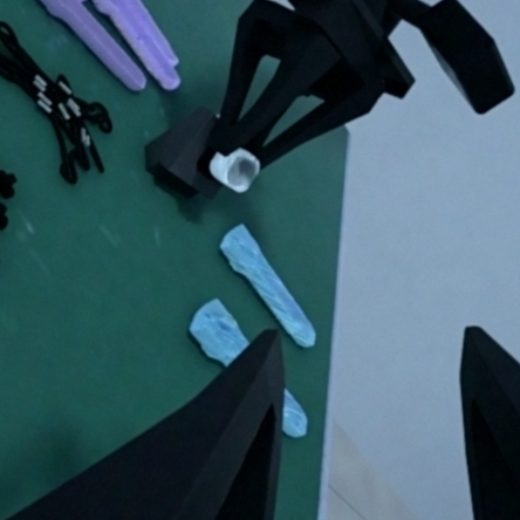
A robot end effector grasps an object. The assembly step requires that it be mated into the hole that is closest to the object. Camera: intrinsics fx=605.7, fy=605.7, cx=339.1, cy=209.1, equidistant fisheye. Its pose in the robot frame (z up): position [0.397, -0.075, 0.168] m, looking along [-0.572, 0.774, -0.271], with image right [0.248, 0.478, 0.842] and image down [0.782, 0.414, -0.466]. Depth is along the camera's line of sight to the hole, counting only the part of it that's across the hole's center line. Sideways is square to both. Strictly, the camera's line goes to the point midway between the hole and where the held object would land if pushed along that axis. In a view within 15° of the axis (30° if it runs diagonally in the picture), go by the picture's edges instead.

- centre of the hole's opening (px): (214, 161)
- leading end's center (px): (224, 162)
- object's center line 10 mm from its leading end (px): (234, 167)
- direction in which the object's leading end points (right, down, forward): [-0.71, -0.34, 0.62]
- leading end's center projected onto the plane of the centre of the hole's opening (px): (214, 154)
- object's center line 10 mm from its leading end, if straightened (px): (233, 169)

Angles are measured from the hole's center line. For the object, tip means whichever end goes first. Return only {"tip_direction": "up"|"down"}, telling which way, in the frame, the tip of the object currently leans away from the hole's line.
{"tip_direction": "down"}

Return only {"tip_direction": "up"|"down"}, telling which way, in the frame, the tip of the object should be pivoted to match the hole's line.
{"tip_direction": "up"}

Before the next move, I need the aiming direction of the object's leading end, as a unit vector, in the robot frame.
[-0.80, 0.00, -0.60]

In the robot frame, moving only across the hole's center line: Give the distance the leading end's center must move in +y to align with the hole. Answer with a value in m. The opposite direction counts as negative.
0.0034

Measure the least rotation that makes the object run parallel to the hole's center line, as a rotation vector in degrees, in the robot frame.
[0, 8, 0]

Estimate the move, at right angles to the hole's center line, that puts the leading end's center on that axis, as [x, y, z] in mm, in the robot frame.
[1.4, 3.4, -2.4]

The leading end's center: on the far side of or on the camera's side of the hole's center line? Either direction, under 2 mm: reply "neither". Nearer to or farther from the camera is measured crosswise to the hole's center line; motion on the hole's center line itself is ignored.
camera's side
